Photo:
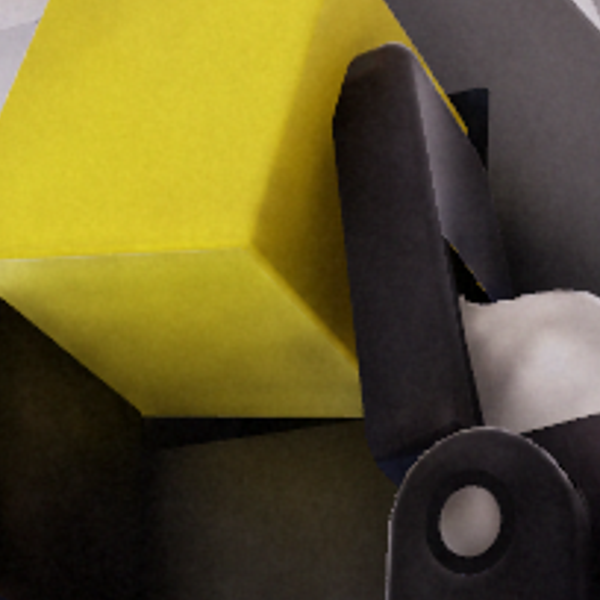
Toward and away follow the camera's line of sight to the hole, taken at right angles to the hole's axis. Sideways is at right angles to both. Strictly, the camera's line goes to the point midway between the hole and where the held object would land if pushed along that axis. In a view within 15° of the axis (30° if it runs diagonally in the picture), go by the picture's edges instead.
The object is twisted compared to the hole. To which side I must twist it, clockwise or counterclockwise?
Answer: Counterclockwise
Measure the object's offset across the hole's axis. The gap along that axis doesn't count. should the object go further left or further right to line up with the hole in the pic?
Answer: further right
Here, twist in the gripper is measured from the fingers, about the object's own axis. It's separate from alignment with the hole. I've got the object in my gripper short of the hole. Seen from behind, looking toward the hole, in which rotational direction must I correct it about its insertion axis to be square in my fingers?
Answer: Counter-clockwise
